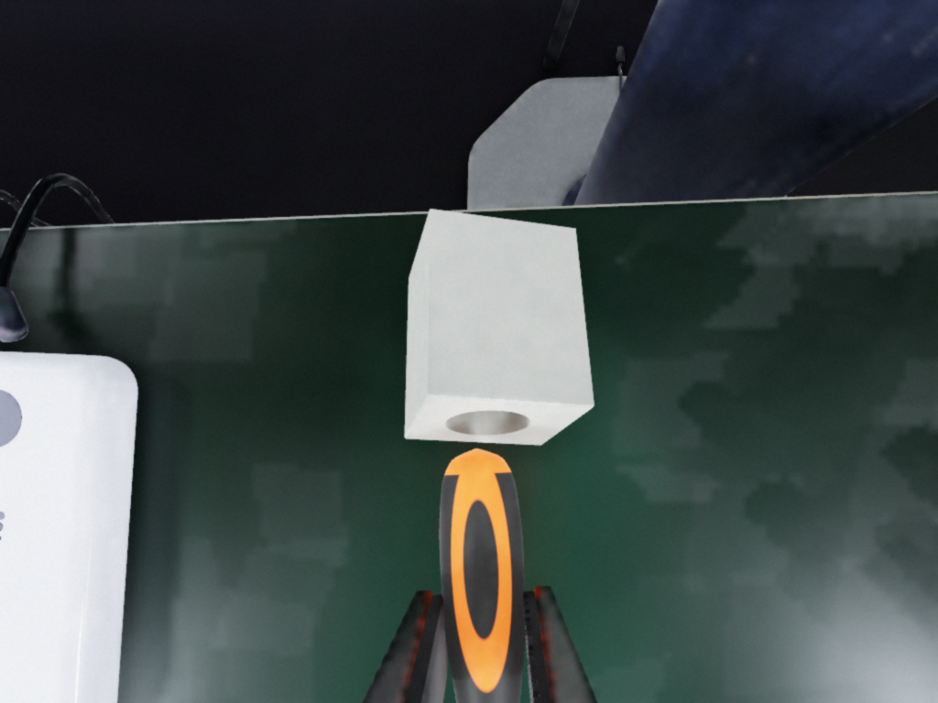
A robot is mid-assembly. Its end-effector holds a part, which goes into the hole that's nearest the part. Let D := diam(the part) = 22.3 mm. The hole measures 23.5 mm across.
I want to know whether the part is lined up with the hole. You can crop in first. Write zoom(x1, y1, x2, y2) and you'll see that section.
zoom(310, 243, 770, 703)
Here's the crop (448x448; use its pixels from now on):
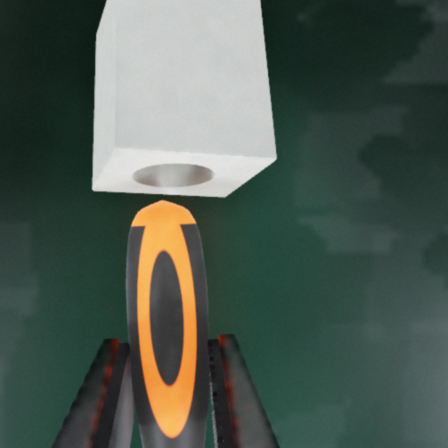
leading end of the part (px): [162, 200]
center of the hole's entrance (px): [173, 176]
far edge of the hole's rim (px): [173, 187]
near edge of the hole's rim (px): [173, 163]
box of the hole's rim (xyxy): [131, 163, 214, 187]
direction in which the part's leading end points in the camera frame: [-0.04, -0.98, 0.20]
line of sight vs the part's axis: 88°
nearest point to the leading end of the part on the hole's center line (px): [173, 197]
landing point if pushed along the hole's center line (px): [162, 179]
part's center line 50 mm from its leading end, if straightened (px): [166, 396]
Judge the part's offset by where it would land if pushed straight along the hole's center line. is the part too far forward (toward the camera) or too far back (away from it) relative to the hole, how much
too far back, 2.8 mm
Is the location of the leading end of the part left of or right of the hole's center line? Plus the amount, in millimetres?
left, 3.3 mm
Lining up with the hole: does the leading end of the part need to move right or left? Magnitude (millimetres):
right, 3.3 mm
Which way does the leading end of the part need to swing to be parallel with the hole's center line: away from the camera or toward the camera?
away
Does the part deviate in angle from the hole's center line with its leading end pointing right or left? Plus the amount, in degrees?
left, 1°
